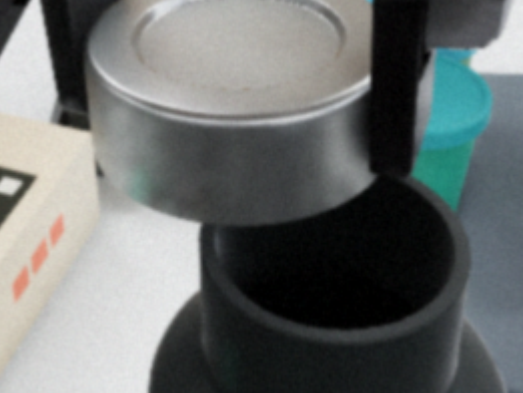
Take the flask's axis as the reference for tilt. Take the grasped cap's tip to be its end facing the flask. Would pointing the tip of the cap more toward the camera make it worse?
Yes

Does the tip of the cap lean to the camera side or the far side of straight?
It leans to the camera side, by 4°.

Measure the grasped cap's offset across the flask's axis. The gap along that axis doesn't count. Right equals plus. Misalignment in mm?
-17.4 mm

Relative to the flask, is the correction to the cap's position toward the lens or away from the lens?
Toward the lens

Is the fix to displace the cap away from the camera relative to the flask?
No
